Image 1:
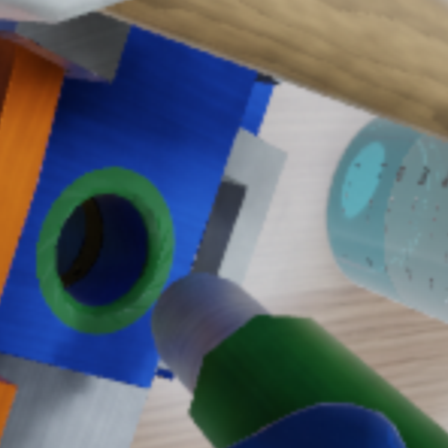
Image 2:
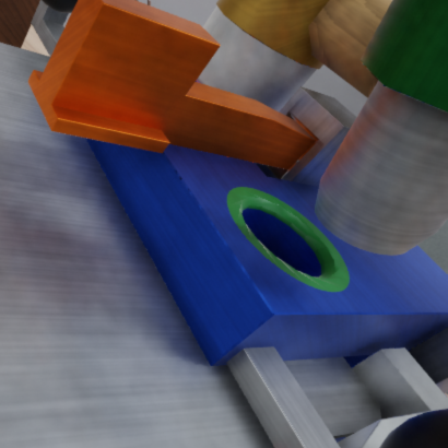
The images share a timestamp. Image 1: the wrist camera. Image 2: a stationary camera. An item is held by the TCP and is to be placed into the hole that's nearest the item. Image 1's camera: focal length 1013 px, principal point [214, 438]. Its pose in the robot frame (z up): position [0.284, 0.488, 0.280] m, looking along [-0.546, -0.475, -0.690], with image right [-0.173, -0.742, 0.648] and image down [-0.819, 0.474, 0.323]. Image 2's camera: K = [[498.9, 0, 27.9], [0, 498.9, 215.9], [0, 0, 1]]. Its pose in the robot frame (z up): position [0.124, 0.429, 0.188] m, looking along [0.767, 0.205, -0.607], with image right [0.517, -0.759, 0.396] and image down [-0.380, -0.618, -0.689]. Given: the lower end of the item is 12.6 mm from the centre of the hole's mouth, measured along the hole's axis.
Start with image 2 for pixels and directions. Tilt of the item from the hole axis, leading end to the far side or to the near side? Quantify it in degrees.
far side, 9.9 degrees
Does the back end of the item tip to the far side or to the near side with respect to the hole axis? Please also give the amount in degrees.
near side, 9.9 degrees
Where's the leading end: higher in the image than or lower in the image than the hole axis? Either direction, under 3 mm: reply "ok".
lower
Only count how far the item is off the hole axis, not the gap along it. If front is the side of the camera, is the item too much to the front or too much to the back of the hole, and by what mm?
Too much to the front, 8.4 mm.
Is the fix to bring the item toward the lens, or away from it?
Away from the lens, 8.4 mm.
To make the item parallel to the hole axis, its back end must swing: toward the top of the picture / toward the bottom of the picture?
down
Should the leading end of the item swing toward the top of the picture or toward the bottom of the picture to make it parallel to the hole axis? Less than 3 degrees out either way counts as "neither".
up
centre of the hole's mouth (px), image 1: [108, 253]
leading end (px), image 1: [191, 313]
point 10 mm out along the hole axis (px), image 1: [145, 266]
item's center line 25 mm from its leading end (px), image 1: [266, 389]
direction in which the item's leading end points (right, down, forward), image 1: [-0.45, -0.52, 0.73]
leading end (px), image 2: [360, 226]
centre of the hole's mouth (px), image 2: [287, 235]
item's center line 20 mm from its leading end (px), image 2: [438, 113]
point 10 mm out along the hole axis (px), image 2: [326, 198]
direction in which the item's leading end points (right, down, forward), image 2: [-0.13, 0.78, 0.61]
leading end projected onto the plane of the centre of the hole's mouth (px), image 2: [303, 274]
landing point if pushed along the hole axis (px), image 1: [143, 295]
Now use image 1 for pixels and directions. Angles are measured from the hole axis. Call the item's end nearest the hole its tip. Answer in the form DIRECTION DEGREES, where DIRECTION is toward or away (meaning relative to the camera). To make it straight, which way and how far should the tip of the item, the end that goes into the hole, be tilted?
toward 7.9
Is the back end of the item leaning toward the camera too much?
Yes
